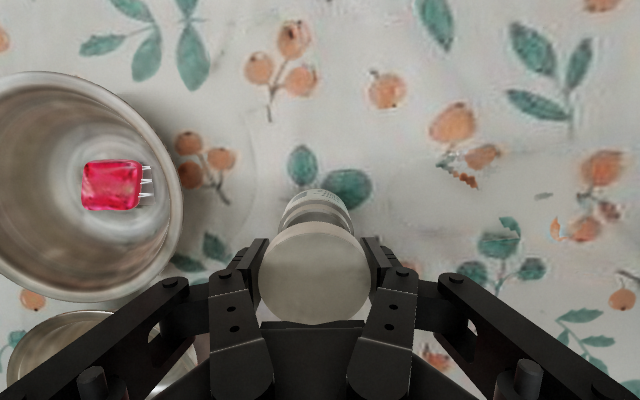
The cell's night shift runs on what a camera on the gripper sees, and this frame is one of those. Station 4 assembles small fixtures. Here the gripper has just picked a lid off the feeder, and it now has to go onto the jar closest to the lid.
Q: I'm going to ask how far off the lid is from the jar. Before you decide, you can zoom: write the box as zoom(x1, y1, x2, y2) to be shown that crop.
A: zoom(220, 180, 380, 340)
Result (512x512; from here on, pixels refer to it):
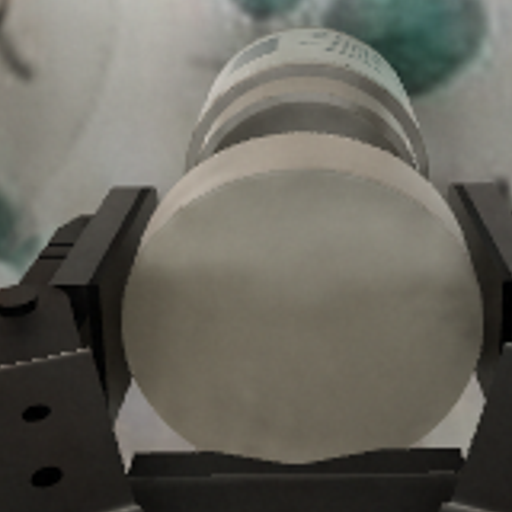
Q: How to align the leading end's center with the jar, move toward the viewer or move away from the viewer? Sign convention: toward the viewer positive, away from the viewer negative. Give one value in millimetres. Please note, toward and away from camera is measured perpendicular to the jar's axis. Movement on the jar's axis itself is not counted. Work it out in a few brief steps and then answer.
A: Leading end at [303, 286], jar at [305, 204]
Gap along the axis ≈ 28.4 mm
Pushed straight on, it lands at [305, 213]
Its miss has a component of 8.7 px away from the viewer
Scale that way ≈ 5.12 px/mm
Offset = 8.7 / 5.12 = 1.7 mm
Final answer: 1.7
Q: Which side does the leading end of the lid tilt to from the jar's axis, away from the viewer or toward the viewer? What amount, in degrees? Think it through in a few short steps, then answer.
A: Leading end at [303, 286]
10 mm back along its center line: [302, 324]
If it were straight, that would be at [302, 319]
The difference has a component of 5.2 px away from the viewer
At about 6.38 px/mm, that's 5.2 / 6.38 = 0.8 mm
Its tail end leans asin(0.8 / 10) = 5° that way, so its leading end points toward the viewer
Final answer: 5° toward
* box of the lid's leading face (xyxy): [136, 131, 470, 424]
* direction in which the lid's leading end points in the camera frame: [-0.01, -0.31, 0.95]
